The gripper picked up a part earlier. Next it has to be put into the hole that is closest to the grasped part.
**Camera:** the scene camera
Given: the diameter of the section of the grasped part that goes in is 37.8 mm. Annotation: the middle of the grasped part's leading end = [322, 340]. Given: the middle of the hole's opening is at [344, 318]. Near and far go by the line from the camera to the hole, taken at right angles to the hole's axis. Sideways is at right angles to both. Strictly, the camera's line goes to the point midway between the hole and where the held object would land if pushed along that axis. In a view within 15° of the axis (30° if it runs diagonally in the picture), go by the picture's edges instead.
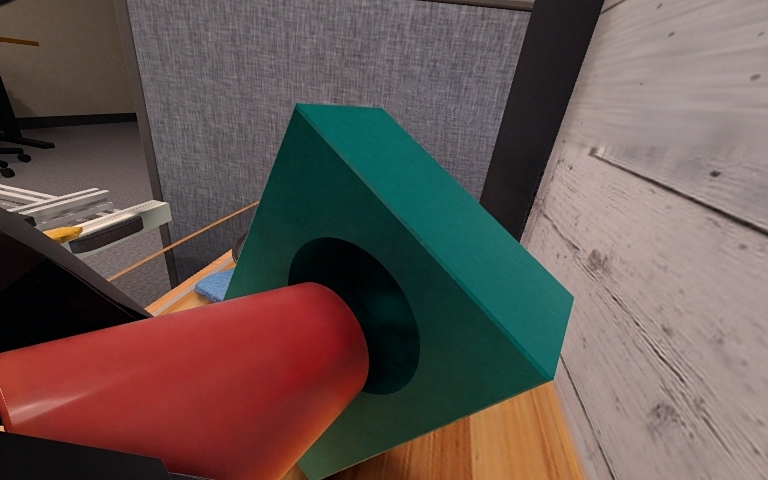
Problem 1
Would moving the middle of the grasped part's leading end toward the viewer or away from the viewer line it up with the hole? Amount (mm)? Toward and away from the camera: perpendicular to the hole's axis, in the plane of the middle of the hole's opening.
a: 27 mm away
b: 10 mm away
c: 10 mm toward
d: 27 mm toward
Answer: c
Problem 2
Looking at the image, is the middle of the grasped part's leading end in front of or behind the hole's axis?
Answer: Behind
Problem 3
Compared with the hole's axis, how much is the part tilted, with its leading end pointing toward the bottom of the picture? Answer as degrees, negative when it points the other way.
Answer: 5.5
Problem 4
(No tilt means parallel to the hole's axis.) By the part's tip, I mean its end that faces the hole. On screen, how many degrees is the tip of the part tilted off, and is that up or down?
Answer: 5.5°, down
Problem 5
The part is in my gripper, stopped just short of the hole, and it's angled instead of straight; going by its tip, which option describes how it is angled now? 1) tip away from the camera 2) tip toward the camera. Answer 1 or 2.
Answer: 1
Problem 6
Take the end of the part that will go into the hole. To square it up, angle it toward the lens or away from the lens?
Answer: Toward the lens
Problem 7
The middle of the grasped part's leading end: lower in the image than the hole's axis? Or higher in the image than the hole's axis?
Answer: Lower
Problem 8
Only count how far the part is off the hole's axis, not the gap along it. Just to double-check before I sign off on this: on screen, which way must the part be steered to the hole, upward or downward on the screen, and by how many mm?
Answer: Upward, 1 mm
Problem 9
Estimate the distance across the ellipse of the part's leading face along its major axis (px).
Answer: 125
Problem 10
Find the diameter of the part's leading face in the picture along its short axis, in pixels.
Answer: 76
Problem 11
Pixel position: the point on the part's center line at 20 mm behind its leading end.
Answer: [254, 379]
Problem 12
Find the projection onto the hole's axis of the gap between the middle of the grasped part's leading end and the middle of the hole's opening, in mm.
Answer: 2
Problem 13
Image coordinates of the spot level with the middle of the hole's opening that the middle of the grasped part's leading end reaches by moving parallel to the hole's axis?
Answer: [328, 336]
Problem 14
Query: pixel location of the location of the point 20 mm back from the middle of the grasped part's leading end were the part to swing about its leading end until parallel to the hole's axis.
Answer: [256, 389]
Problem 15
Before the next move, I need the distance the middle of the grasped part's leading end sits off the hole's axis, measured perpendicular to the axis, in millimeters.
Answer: 10
